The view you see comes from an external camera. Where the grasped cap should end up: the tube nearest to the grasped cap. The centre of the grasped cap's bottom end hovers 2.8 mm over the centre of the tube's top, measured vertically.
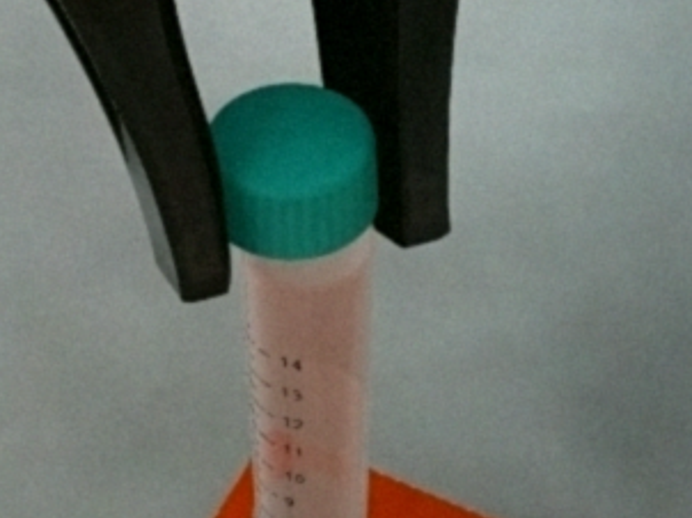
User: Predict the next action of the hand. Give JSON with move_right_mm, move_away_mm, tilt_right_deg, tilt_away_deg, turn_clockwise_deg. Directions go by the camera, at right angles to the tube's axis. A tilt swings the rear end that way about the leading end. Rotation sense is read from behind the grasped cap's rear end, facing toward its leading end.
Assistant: {"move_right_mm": 1.8, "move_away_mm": -4.2, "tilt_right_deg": 0, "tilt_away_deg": -1, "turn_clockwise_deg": 0}
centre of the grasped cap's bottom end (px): (291, 198)
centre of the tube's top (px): (306, 238)
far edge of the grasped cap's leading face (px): (289, 139)
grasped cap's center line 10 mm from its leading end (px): (289, 138)
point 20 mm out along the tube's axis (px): (303, 118)
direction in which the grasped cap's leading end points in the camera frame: [0.08, 0.75, 0.65]
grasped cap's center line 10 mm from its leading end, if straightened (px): (289, 139)
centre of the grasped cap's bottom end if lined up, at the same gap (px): (306, 223)
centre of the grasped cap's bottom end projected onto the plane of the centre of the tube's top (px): (291, 214)
